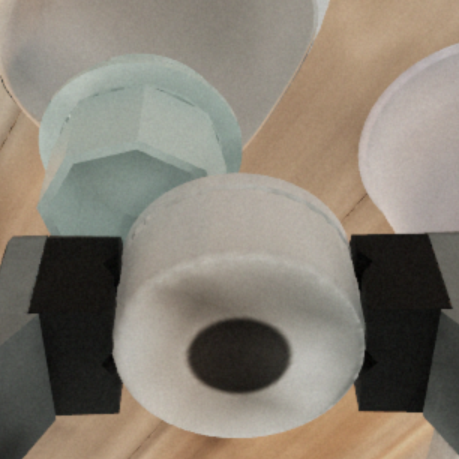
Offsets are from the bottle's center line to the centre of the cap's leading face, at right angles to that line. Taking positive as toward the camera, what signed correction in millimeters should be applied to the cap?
+4.2 mm
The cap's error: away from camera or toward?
Away from the camera.
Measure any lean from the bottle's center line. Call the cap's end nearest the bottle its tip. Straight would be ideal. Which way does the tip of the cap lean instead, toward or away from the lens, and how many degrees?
Away from the lens, 4°
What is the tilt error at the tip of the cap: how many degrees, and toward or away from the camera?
4° away from the camera
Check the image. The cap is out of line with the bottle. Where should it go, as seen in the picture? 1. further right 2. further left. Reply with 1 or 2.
2
